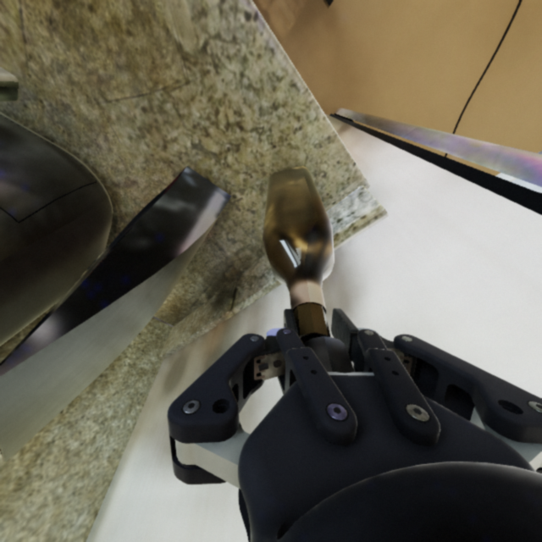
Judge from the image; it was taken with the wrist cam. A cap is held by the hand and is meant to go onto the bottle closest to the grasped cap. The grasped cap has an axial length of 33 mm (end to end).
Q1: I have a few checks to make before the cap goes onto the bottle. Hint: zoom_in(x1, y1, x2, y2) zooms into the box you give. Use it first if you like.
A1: zoom_in(250, 270, 350, 370)
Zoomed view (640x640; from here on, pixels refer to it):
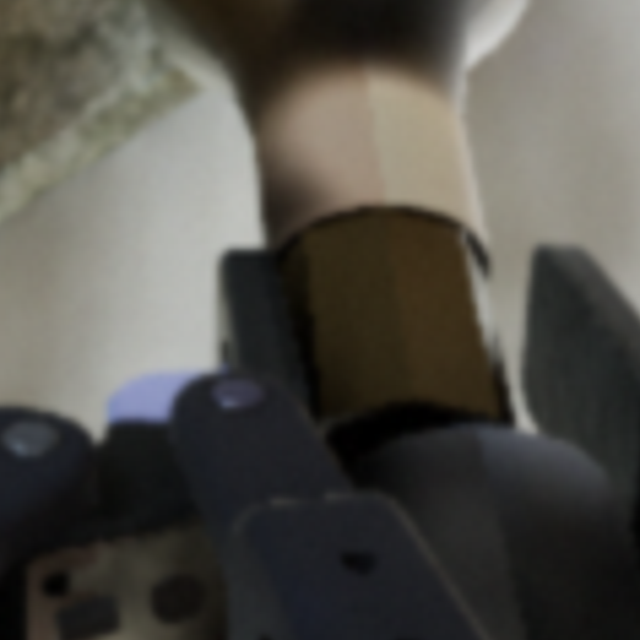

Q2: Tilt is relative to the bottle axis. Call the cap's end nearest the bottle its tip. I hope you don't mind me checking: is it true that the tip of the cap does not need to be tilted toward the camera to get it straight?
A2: No

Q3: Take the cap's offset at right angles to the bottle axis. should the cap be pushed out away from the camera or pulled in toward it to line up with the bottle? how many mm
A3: pushed out away from the camera, 3.7 mm

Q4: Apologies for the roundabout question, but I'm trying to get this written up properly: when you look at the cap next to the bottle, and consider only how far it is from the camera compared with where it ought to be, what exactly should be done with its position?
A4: Move it farther from the camera

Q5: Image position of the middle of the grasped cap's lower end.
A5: [460, 516]

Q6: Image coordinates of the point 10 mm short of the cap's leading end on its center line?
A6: [479, 609]

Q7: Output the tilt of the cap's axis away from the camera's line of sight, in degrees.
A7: 56

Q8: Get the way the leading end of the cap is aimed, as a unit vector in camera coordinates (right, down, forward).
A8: [0.01, -0.57, 0.82]

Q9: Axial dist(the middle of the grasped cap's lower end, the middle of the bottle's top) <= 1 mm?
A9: no

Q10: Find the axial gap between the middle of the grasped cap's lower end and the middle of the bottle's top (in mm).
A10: 8.1

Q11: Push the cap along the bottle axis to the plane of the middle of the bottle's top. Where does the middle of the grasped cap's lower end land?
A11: [447, 444]

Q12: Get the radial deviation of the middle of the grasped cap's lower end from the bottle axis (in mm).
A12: 6.1

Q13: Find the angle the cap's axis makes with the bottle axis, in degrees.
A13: 5
